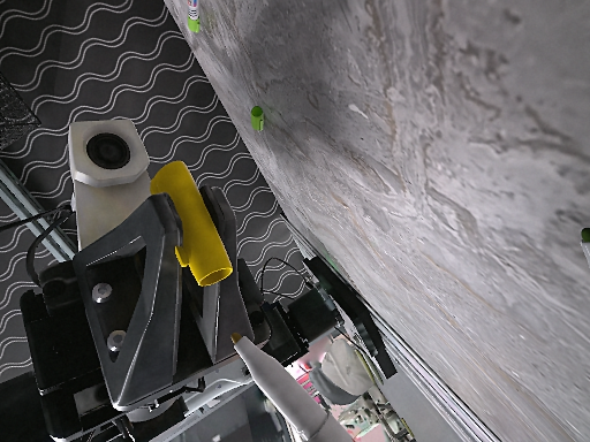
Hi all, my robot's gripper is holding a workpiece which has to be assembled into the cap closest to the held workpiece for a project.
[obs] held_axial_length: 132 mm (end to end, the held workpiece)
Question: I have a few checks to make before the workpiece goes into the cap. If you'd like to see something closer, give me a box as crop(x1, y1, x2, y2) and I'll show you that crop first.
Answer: crop(90, 162, 370, 442)
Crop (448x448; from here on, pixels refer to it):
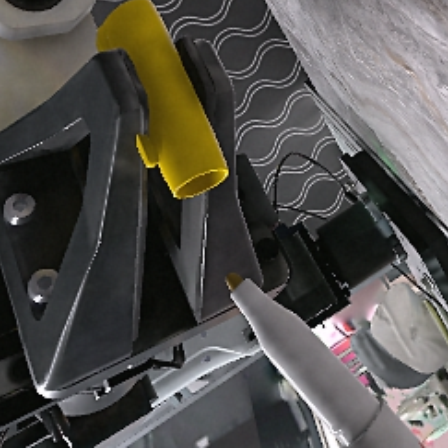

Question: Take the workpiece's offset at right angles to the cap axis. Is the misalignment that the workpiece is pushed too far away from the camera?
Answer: No

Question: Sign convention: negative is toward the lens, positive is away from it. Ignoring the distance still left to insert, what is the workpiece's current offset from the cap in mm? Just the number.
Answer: -3

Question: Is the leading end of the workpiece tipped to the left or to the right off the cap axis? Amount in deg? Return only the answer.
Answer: Left, 17°

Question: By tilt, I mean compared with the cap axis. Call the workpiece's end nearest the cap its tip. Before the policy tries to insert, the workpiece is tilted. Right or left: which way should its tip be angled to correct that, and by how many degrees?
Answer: Right, 17 degrees

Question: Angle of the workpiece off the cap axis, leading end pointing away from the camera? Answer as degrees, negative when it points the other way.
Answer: -7

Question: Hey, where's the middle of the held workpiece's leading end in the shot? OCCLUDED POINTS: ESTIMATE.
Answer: [227, 274]

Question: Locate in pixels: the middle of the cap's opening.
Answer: [202, 183]

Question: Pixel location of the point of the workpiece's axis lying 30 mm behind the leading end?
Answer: [350, 411]

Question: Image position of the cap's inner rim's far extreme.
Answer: [204, 190]

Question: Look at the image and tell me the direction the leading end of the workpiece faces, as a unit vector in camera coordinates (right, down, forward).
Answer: [-0.69, -0.71, 0.14]

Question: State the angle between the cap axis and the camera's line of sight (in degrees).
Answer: 72°

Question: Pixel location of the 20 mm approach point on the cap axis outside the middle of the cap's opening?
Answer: [246, 283]

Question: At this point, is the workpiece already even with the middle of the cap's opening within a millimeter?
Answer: No

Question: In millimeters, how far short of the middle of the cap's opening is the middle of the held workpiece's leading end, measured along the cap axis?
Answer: 18 mm

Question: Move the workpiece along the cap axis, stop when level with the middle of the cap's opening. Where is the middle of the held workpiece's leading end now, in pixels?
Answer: [188, 184]

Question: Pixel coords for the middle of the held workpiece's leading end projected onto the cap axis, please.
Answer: [240, 270]
